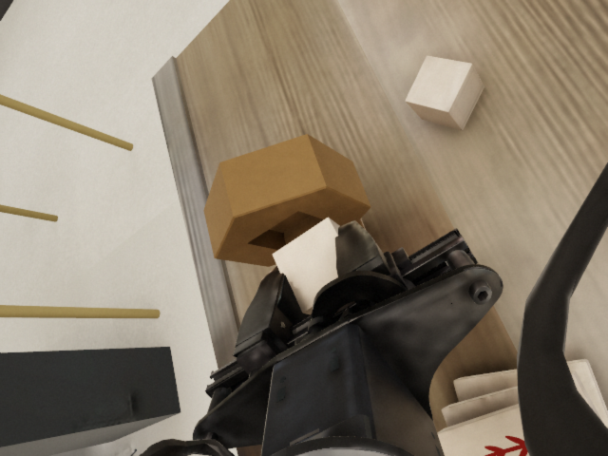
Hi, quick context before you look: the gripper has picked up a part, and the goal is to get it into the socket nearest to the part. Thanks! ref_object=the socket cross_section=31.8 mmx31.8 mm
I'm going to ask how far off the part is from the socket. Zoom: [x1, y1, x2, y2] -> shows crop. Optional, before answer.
[220, 120, 420, 320]
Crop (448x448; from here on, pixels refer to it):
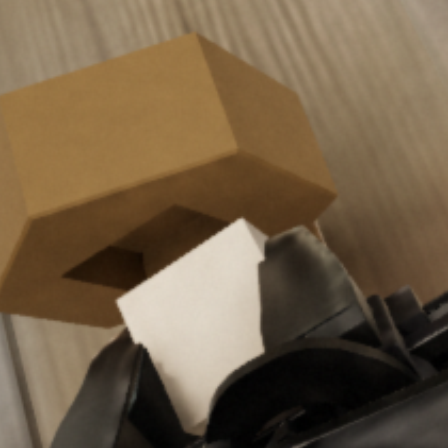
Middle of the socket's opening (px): (163, 254)
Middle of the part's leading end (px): (209, 277)
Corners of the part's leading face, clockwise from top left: (114, 300), (241, 216), (296, 257), (182, 329)
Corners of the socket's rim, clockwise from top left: (59, 276), (174, 203), (261, 233), (153, 296)
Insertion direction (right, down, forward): [-0.28, -0.87, 0.40]
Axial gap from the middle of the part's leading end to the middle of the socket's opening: 0.0136 m
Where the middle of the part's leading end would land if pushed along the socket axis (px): (189, 217)
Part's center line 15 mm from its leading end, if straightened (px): (233, 348)

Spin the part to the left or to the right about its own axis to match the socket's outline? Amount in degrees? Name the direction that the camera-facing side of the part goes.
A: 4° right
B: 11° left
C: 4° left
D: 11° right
B

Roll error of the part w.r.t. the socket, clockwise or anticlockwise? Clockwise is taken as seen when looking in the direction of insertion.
Clockwise

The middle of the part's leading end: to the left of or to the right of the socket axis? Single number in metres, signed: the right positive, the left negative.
+0.0076

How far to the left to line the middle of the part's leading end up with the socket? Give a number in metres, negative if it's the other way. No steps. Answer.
+0.0076

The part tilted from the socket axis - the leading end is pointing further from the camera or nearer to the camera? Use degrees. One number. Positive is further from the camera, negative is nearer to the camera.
+4

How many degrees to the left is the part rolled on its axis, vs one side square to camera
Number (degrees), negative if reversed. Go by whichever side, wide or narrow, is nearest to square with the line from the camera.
+15

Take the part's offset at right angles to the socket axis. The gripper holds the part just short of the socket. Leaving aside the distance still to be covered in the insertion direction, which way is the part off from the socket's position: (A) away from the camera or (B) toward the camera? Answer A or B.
B

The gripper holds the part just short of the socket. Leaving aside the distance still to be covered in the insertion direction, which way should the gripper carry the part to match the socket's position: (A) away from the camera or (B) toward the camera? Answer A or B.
A

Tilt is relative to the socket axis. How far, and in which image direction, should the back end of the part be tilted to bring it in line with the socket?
8° to the left
